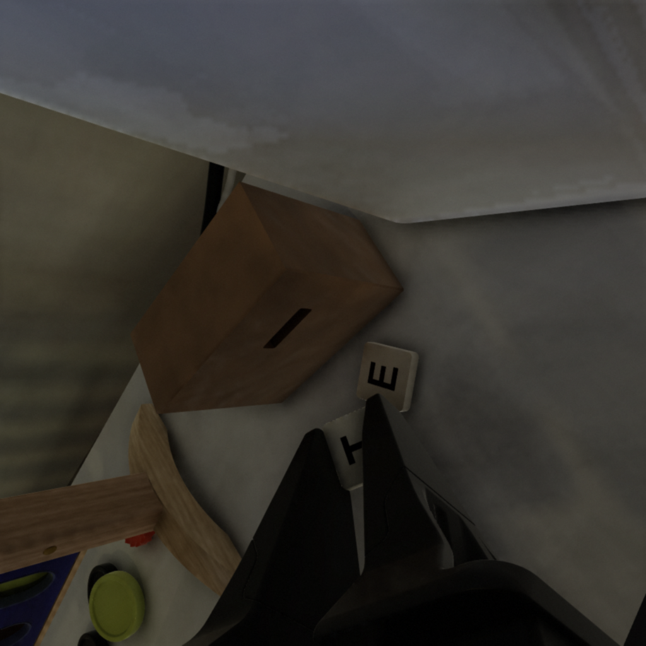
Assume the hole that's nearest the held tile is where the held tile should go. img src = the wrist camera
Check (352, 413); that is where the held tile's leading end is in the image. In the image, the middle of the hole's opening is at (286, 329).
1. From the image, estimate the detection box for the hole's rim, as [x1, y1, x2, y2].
[262, 308, 312, 348]
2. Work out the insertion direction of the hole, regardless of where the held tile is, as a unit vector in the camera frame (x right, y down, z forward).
[-0.43, -0.79, 0.43]
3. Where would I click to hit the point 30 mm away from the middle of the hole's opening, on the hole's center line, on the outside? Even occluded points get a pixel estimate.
(329, 415)
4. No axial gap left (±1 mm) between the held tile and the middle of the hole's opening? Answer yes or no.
no
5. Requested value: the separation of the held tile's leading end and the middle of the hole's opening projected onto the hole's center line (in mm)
30.8 mm
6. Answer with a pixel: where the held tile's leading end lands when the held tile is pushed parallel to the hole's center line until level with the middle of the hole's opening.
(308, 328)
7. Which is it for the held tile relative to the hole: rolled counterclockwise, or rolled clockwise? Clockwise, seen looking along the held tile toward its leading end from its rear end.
clockwise
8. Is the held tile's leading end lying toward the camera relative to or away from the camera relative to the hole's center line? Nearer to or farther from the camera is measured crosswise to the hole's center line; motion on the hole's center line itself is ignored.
away
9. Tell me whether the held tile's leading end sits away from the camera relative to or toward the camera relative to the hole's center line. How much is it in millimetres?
away, 6.1 mm
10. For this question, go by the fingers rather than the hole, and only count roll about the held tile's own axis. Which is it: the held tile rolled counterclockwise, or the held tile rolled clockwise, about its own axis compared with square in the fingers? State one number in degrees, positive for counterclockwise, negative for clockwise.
-18
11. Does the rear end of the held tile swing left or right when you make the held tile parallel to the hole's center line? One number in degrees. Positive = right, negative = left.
7
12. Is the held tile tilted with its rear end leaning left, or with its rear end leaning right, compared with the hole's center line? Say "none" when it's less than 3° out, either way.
left
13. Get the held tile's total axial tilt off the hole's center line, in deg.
7°
